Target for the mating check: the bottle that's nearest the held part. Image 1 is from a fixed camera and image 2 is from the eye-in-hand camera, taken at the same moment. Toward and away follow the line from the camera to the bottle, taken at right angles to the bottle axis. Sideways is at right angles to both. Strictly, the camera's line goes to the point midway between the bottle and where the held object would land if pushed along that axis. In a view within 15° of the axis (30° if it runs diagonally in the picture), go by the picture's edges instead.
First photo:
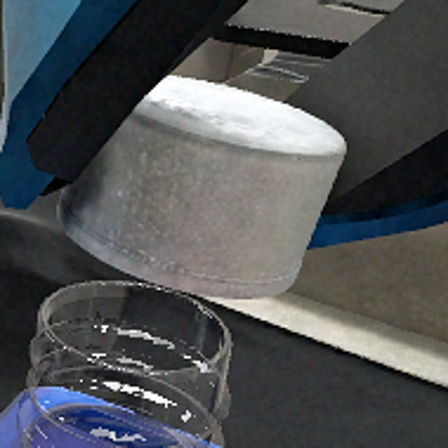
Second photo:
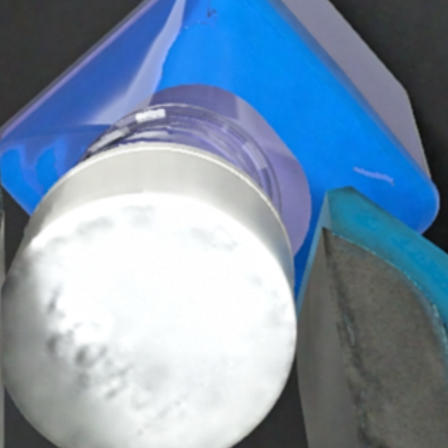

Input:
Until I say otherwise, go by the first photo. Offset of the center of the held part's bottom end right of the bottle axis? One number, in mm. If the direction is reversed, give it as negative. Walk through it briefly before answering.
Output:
Leading end at (171, 237), bottle at (132, 321)
Gap along the axis ≈ 16.8 mm
Pushed straight on, it lands at (154, 320)
Its miss has a component of 21.3 px right
Scale that way ≈ 5.76 px/mm
Offset = 21.3 / 5.76 = 3.7 mm
=> 3.7
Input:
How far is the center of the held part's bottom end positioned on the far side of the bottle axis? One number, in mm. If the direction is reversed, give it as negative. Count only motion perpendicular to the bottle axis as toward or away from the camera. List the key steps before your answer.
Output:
The first photo: leading end at (171, 237), bottle at (132, 321)
The second photo: leading end at (157, 273), bottle at (151, 237)
Let g be the gap along the axis, d the offset away from the first photo's camera, and s the offset to the right in the first photo
s ≈ 3.7 mm
In the first photo it looks 15.6 mm out along the axis: 0.87 g + 0.49 d - 0.01 s = 15.6
In the second photo it looks 3.9 mm out along the axis: 0.34 g - 0.94 d = 3.9
Solving: g = 16.9 mm, d = 2.0 mm
=> 2.0
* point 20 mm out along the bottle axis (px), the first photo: (151, 221)
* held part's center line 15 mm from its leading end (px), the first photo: (200, 157)
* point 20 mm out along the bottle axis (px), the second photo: (125, 276)
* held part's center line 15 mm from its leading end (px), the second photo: (150, 314)
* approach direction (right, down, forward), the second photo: [0.05, -0.18, 0.98]
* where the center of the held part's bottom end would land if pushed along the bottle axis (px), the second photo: (176, 240)
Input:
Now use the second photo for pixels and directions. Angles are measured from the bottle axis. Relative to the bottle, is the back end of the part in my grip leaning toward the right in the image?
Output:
Yes
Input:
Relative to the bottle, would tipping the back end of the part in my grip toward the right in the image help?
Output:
No
